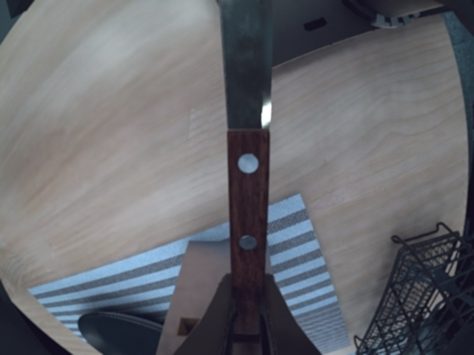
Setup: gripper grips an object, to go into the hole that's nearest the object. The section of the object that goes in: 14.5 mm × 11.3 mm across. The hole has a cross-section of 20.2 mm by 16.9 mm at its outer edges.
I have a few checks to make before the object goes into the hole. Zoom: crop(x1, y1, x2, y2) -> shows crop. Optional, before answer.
crop(180, 235, 300, 355)
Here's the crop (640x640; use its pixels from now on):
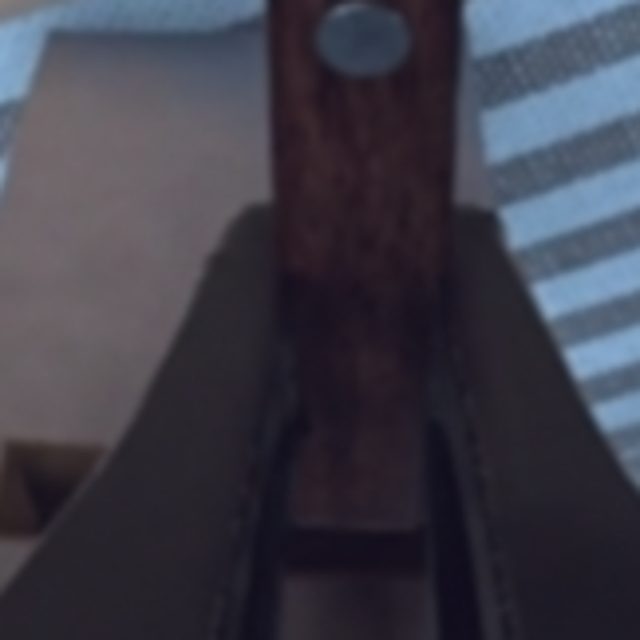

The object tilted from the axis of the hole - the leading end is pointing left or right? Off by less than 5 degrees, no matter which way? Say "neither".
neither

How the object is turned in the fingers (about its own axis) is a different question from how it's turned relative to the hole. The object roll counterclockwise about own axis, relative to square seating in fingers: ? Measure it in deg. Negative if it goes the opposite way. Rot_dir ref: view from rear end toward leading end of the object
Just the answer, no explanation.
-2

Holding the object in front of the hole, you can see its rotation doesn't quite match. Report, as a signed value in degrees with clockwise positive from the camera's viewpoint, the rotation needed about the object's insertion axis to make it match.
-3 degrees

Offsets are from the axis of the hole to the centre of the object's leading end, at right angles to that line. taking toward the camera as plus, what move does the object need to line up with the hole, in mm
-3 mm

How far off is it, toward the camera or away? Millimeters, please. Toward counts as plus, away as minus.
+3 mm

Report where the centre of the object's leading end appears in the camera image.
(358, 489)

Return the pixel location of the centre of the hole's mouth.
(361, 502)

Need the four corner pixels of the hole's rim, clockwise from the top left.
(266, 437), (455, 434), (464, 568), (258, 571)

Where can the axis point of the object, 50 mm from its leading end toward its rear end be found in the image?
(365, 134)

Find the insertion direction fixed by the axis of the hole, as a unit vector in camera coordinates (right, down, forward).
[0.04, 0.92, 0.40]

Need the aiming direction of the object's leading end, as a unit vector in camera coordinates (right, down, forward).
[0.02, 0.92, 0.40]

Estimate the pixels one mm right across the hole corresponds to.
9.8

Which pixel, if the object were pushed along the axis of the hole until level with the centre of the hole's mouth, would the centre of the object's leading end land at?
(359, 524)
